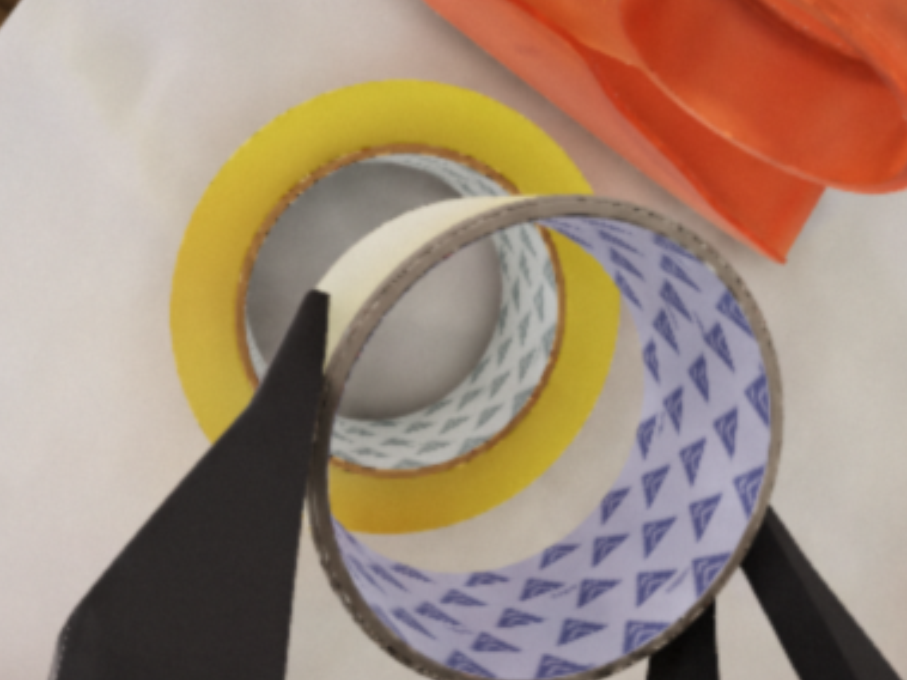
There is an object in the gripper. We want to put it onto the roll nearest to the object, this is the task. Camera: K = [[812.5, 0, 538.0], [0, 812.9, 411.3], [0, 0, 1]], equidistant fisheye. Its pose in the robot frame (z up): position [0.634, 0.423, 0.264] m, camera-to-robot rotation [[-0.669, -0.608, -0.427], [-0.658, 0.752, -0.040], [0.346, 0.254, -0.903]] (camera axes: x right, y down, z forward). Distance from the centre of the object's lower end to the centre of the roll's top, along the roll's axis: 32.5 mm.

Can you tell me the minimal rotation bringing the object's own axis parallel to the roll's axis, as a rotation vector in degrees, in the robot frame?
[-2, 1, 0]

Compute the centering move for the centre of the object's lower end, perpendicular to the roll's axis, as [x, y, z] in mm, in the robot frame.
[15.5, -3.6, 0.0]

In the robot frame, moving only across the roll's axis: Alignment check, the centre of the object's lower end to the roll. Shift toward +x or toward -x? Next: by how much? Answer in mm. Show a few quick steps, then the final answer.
Move to the right ≈ -8.5 mm, along [-0.71, -0.70, 0.00]
Move toward the bottom of the picture ≈ -13.4 mm, along [-0.70, 0.71, 0.00]
x: -8.5 × -0.71 + -13.4 × -0.7 = 15.4 mm
=> +x, 15.4 mm

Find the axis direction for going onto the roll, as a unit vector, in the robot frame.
[0.00, 0.00, -1.00]

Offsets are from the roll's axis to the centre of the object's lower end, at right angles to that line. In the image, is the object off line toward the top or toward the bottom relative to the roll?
Toward the bottom

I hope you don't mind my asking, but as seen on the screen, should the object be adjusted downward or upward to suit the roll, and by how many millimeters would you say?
Upward, 13.4 mm

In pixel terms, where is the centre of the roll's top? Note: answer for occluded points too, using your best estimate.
(407, 316)

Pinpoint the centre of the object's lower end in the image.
(481, 401)

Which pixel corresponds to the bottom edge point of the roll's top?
(417, 534)

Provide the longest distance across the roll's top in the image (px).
463 px

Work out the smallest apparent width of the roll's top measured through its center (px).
440 px

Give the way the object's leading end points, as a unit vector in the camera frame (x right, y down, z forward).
[-0.38, -0.23, 0.89]

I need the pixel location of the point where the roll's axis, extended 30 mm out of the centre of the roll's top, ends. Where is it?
(436, 337)

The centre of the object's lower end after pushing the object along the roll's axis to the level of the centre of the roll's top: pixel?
(443, 369)

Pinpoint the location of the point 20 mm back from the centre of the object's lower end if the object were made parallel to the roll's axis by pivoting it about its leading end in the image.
(512, 428)
